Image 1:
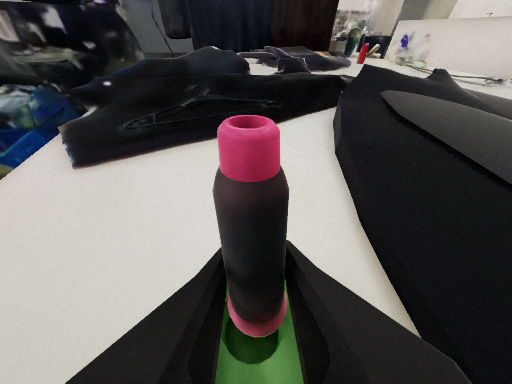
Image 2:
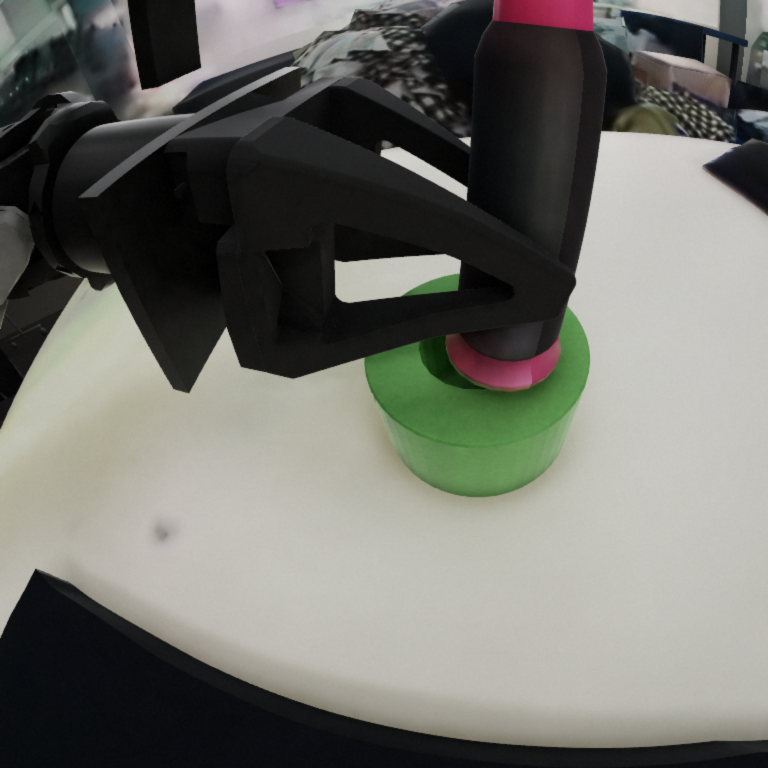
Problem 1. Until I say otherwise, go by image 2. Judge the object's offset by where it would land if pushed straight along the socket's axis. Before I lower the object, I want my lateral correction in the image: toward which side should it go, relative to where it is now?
The left.

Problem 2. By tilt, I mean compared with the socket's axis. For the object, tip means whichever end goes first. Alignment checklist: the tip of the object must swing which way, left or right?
right

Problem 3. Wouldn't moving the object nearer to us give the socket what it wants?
No

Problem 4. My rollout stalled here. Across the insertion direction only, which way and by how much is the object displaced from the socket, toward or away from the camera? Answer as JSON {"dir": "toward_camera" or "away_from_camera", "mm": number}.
{"dir": "toward_camera", "mm": 4.2}

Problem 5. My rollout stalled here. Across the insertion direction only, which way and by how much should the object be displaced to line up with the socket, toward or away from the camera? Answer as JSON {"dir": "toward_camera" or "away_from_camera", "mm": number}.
{"dir": "away_from_camera", "mm": 4.2}
